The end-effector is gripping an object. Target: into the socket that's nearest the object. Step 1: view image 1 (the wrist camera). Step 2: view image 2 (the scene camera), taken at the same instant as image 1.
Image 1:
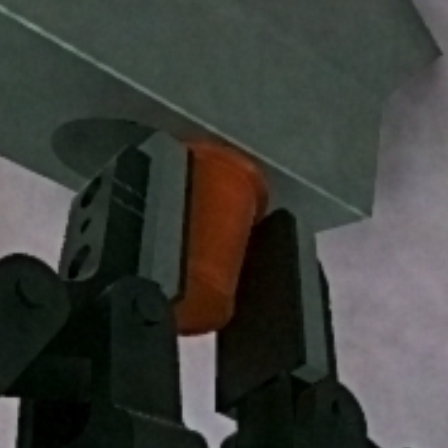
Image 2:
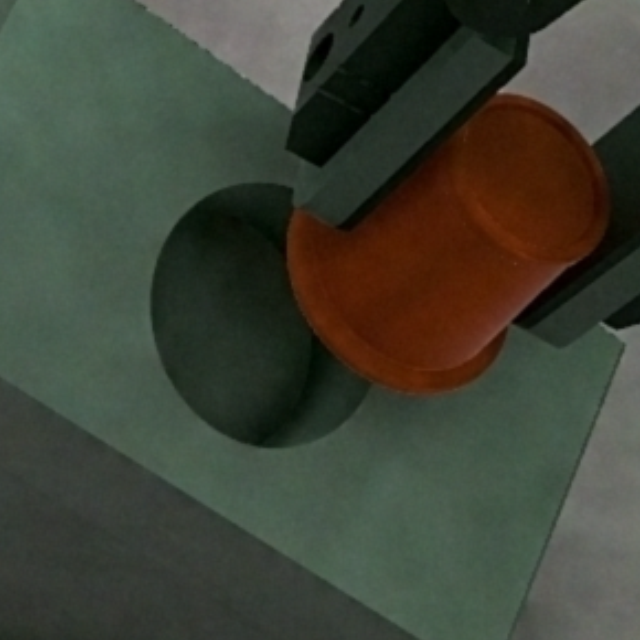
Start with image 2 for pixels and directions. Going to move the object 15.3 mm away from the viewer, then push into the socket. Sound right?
Not yet. That move goes the wrong way. Tilt the object's back end 15 degrees toward the bottom of the picture and 4 degrees toward the viewer, pivoting on its leading end. Move the object 15.3 mm toward the viewer. Then slide it straight in.
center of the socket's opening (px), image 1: [127, 158]
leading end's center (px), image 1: [193, 189]
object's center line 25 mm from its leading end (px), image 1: [178, 289]
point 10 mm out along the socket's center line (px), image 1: [117, 201]
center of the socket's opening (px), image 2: [270, 314]
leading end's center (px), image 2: [394, 280]
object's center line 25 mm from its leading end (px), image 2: [512, 190]
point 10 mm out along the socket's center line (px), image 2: [313, 302]
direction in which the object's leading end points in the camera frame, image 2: [-0.38, 0.41, 0.83]
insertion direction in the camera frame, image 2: [-0.40, 0.15, 0.91]
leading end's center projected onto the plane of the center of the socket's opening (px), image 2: [370, 286]
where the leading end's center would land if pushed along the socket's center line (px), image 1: [198, 166]
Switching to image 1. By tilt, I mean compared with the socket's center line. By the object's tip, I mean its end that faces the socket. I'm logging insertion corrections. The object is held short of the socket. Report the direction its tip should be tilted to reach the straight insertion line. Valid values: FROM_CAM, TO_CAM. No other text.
TO_CAM
